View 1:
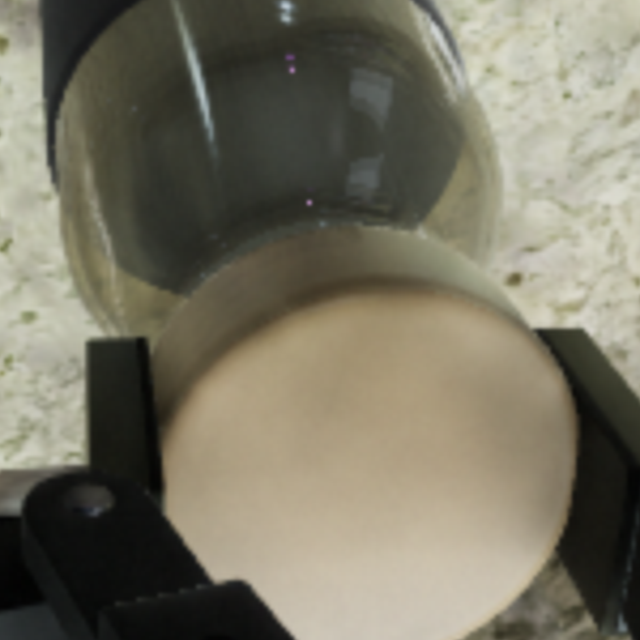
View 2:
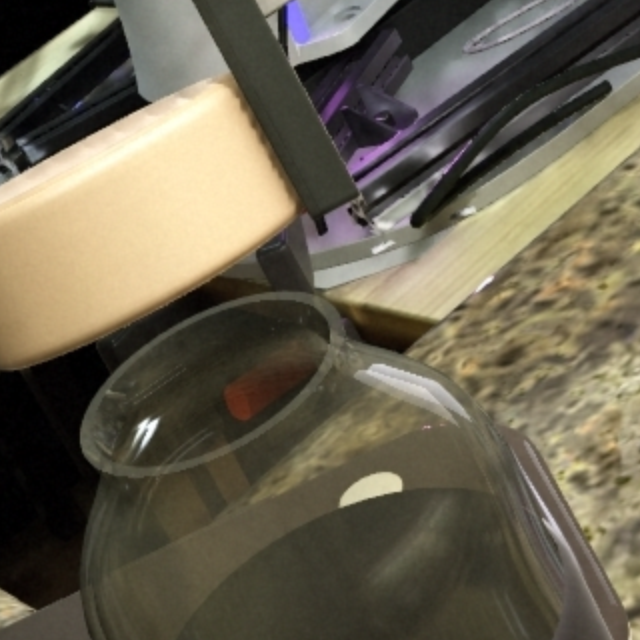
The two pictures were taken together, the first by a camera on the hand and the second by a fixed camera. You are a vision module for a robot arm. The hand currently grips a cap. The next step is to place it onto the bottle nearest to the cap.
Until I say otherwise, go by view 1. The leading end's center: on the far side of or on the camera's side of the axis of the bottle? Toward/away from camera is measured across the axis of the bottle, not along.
camera's side

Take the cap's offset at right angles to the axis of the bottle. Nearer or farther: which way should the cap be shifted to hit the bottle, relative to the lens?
Farther

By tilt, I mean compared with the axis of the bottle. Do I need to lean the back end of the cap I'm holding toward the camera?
No.

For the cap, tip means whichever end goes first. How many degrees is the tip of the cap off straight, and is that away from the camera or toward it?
16.7°, away from the camera
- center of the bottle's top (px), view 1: (319, 343)
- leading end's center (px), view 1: (338, 411)
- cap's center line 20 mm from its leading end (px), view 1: (369, 491)
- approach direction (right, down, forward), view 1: [-0.07, -0.60, 0.80]
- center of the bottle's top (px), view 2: (209, 379)
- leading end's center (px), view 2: (154, 284)
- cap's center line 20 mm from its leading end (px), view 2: (85, 158)
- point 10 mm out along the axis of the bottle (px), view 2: (178, 323)
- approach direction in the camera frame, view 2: [0.42, 0.81, 0.41]
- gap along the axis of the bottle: 15.9 mm
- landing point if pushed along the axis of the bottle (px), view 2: (203, 373)
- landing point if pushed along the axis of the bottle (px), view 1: (316, 329)

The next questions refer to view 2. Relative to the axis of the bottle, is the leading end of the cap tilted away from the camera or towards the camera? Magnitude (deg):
towards, 17.0°

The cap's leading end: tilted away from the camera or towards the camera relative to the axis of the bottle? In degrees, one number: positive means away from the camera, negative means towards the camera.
-17.0
